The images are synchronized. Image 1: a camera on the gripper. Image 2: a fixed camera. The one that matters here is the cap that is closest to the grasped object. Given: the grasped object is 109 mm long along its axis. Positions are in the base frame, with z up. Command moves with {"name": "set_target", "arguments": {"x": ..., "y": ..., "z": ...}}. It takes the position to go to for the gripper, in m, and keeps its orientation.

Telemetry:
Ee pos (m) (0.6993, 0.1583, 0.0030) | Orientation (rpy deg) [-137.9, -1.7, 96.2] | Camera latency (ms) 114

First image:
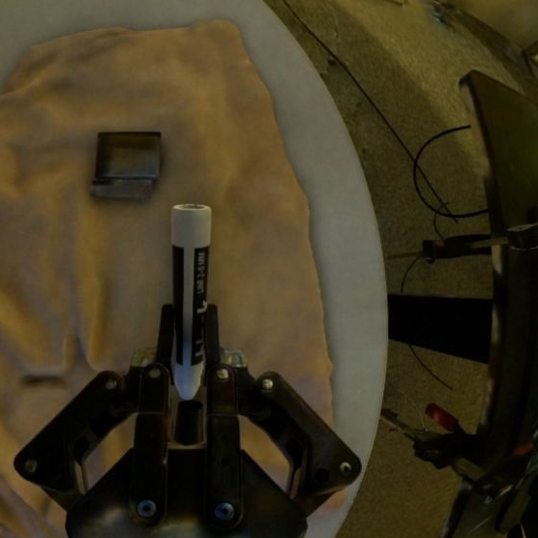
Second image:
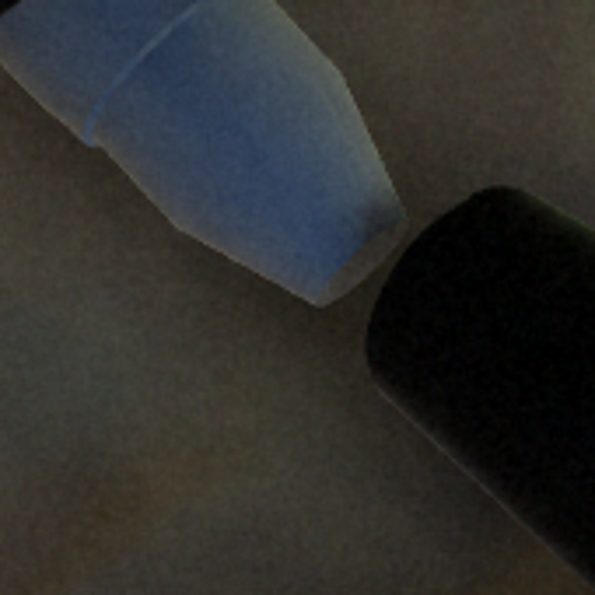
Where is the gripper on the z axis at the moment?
0.0030 m
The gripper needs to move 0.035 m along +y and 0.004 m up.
{"name": "set_target", "arguments": {"x": 0.6993, "y": 0.1933, "z": 0.0070}}
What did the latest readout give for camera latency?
114 ms
